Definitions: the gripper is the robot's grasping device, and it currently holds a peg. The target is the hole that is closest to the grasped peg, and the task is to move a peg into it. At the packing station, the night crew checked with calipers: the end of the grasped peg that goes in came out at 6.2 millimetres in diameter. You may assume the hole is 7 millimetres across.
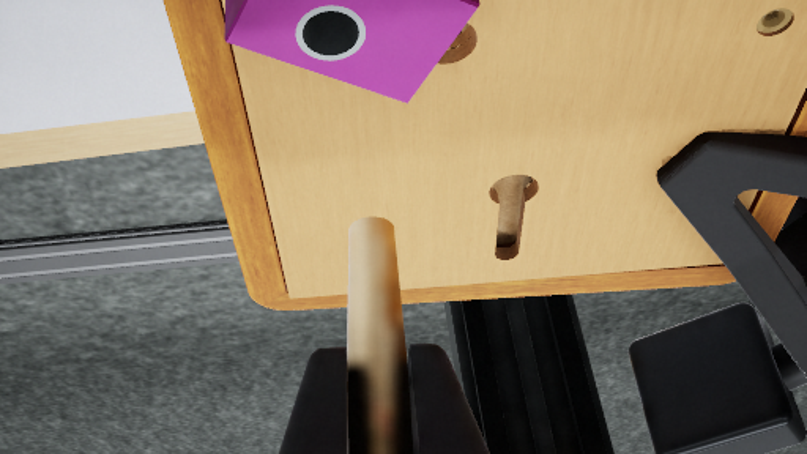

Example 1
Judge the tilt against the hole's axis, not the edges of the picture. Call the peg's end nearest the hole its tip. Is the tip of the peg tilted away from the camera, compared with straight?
No
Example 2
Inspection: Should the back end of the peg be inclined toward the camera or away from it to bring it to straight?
The back end should be inclined 3° toward the camera.
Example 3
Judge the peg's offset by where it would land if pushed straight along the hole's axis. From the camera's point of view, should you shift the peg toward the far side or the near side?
The near side
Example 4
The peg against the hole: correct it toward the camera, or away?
toward the camera
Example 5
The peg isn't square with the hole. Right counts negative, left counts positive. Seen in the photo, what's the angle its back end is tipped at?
3°
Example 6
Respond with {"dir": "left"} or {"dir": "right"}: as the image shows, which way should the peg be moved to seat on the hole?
{"dir": "left"}
